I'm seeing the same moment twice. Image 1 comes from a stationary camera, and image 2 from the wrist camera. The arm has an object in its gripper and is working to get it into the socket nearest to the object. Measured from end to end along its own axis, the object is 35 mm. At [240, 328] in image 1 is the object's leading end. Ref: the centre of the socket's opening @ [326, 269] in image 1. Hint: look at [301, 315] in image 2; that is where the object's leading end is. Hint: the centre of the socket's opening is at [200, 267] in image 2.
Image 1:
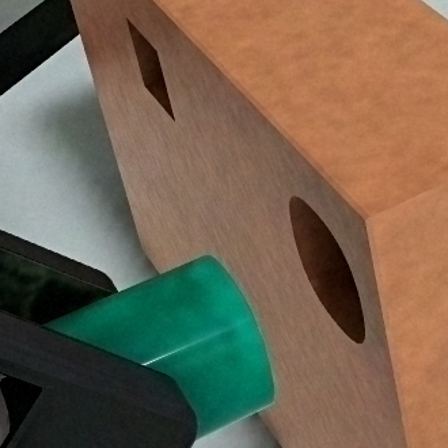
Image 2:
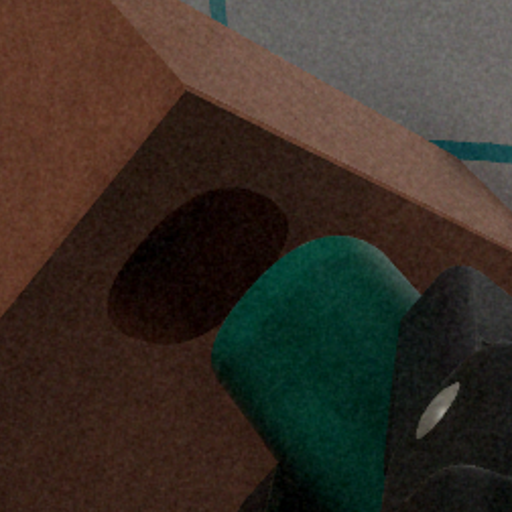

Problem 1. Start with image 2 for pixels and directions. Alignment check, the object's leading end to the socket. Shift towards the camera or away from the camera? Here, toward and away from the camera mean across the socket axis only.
away
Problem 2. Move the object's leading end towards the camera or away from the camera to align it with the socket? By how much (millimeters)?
4.0 mm away
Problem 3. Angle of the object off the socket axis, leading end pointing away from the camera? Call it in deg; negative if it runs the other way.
1.1
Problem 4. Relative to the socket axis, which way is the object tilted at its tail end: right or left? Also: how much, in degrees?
0.5° left
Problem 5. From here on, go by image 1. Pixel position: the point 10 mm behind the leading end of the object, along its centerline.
[165, 362]
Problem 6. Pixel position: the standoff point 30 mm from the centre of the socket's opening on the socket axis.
[110, 370]
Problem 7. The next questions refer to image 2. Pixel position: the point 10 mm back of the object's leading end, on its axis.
[361, 389]
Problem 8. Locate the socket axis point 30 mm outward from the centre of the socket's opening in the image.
[373, 486]
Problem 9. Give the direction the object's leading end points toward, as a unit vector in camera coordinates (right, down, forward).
[-0.57, -0.53, 0.63]
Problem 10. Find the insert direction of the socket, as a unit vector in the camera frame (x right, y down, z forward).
[-0.58, -0.54, 0.61]
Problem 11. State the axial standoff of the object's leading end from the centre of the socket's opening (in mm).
14.4
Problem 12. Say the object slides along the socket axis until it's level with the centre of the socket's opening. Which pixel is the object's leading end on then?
[222, 219]
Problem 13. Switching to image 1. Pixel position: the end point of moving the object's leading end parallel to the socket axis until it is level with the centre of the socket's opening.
[344, 279]
